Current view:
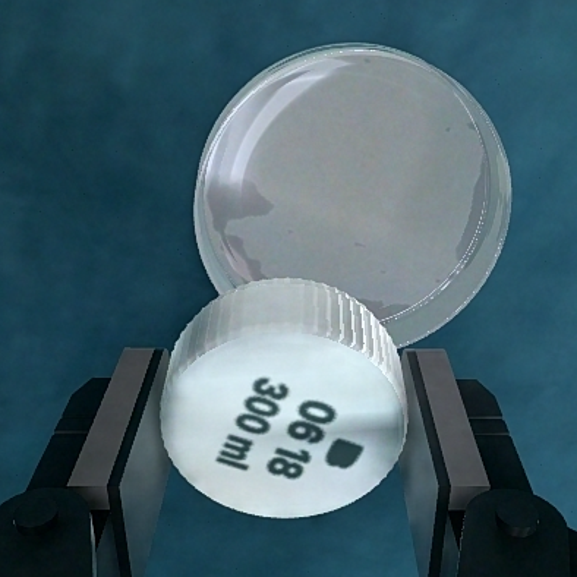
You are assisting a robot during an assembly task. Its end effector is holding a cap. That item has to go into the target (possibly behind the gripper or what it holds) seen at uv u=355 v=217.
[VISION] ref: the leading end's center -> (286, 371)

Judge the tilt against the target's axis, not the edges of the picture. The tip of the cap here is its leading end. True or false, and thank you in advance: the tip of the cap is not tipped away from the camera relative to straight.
True

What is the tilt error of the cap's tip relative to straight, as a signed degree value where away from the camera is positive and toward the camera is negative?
-5°

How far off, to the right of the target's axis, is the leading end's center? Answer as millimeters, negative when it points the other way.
-19.5

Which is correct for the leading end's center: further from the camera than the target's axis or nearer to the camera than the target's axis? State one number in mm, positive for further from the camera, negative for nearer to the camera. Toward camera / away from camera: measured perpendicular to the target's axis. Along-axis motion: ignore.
19.0

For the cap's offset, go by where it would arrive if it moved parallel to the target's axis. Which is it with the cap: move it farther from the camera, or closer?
Move it closer to the camera, 19.0 mm.

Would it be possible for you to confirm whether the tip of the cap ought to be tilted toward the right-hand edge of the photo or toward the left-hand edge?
It ought to be tilted toward the left-hand edge.

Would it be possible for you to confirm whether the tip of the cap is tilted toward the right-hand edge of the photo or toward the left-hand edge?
It is tilted toward the right-hand edge.

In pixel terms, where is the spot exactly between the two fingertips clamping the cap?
(285, 411)

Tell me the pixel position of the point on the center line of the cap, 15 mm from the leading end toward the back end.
(284, 425)

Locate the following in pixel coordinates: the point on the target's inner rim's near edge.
(318, 59)

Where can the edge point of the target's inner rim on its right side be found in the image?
(506, 176)

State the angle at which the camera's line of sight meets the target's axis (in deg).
20°

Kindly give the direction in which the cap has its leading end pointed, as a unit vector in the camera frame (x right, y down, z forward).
[-0.01, -0.54, 0.84]

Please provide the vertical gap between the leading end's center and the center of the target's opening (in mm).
16.4 mm

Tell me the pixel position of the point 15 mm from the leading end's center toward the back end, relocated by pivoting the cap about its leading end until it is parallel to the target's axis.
(292, 416)

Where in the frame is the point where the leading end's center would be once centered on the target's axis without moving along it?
(369, 247)

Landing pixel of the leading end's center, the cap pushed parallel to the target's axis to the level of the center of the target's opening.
(280, 330)
